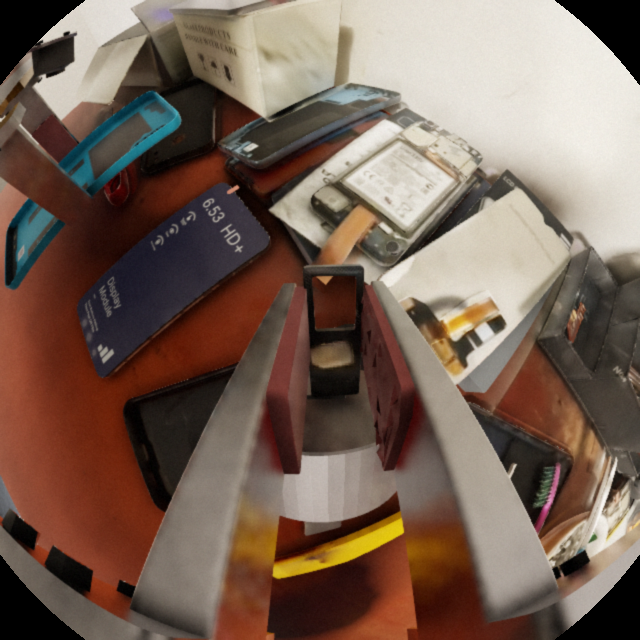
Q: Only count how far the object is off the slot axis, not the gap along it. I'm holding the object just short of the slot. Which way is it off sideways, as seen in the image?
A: Right.
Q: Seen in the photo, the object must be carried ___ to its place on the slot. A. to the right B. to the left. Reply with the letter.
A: B
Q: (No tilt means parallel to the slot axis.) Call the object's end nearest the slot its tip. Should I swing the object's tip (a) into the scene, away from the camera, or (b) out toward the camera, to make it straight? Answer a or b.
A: b
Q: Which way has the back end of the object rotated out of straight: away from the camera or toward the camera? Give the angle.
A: Toward the camera, 19°
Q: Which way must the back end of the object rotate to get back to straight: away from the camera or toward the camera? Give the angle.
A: Away from the camera, 19°
